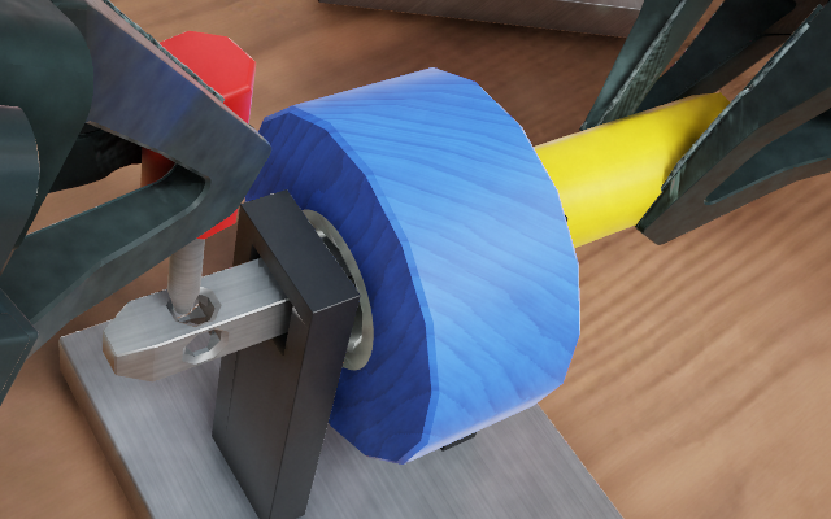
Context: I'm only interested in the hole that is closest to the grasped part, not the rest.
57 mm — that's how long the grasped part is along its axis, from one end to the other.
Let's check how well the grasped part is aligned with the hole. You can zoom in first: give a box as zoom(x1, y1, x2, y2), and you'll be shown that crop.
zoom(100, 220, 230, 350)
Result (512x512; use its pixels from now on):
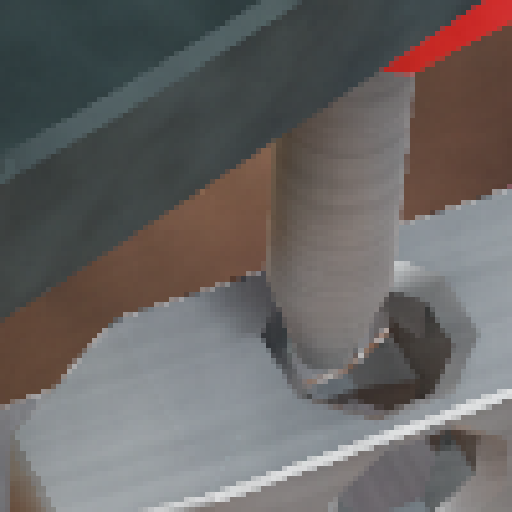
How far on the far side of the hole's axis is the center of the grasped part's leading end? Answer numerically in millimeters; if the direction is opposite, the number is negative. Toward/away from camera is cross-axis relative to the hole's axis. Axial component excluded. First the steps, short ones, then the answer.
Bottom at (323, 352), hole at (371, 335)
Gap along the axis ≈ 0.7 mm
Pushed straight in, it lands at (323, 362)
Its miss has a component of 30.5 px closer to the camera
Scale that way ≈ 17.66 px/mm
Offset = 30.5 / 17.66 = 1.7 mm
Final answer: -1.7
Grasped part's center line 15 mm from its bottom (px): (341, 135)
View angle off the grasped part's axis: 38°
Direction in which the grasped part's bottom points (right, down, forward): [-0.19, 0.65, 0.74]
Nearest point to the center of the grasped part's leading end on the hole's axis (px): (372, 325)
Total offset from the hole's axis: 2.7 mm
